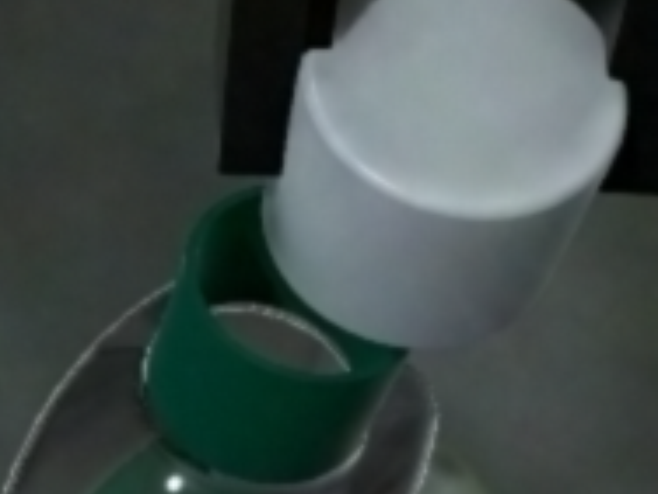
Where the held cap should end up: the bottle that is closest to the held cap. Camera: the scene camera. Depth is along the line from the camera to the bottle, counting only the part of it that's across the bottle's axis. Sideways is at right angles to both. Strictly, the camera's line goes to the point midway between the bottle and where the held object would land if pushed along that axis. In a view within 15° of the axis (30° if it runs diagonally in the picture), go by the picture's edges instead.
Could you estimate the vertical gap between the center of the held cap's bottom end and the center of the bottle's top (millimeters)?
6.3 mm
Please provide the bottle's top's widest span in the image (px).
250 px
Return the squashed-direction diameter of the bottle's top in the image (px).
190 px
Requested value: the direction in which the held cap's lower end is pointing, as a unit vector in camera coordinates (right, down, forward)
[-0.03, 0.45, 0.89]
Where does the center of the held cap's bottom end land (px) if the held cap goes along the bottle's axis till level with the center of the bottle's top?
(384, 270)
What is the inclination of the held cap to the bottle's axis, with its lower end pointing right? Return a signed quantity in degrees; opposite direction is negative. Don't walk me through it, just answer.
3
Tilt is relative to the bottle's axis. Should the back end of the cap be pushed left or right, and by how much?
Right, 3°
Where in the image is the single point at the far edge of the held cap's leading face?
(457, 115)
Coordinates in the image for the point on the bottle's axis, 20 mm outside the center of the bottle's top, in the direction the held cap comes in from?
(382, 111)
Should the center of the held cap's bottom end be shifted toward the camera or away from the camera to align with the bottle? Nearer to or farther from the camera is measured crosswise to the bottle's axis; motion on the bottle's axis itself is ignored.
Toward
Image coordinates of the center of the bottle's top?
(306, 279)
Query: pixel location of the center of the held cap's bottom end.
(408, 222)
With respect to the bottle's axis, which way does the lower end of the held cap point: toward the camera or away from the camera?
Away
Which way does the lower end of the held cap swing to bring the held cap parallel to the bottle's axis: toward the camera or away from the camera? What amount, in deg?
Toward, 7°
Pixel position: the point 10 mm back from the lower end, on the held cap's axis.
(439, 146)
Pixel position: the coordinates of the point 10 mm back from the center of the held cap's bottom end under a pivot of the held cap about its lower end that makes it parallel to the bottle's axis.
(451, 137)
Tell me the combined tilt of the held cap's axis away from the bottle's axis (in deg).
8°
